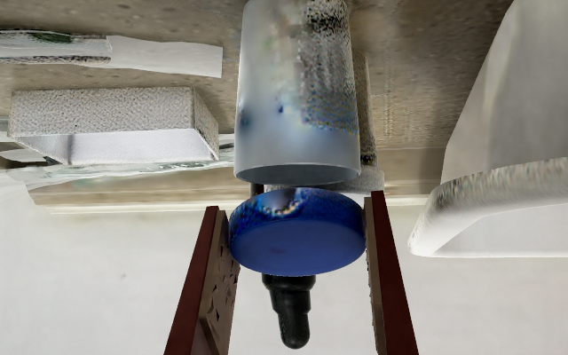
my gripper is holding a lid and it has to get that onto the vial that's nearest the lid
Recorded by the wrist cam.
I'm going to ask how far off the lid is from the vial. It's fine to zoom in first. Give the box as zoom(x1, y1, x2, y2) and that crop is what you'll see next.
zoom(160, 80, 420, 340)
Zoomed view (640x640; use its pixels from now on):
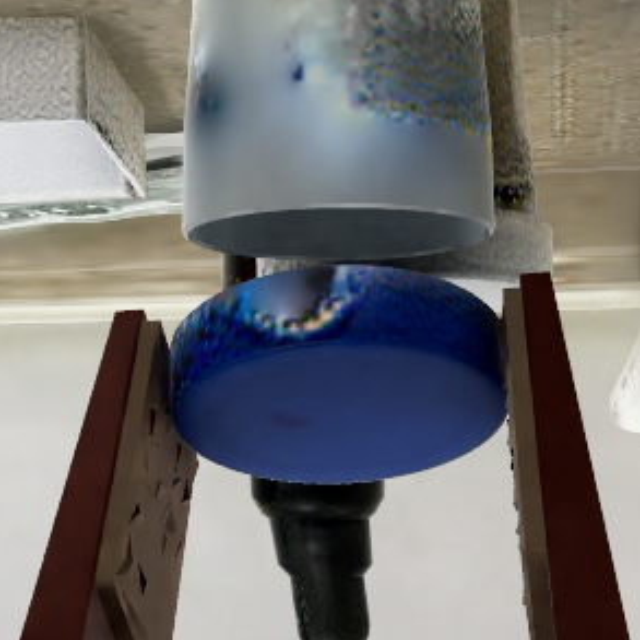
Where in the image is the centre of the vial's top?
(338, 236)
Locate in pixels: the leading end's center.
(337, 348)
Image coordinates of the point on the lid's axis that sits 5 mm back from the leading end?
(339, 386)
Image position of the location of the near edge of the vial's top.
(338, 206)
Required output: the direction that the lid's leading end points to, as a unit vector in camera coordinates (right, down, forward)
[-0.03, -0.85, 0.52]
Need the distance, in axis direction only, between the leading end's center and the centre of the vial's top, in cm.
1.24 cm
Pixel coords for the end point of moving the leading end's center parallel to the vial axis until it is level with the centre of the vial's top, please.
(336, 247)
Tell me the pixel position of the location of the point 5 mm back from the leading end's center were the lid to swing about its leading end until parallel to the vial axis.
(337, 390)
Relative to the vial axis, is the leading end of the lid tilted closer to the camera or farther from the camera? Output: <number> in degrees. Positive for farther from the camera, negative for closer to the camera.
22
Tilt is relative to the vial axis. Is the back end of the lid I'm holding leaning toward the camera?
Yes.
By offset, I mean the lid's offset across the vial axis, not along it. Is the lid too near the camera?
No
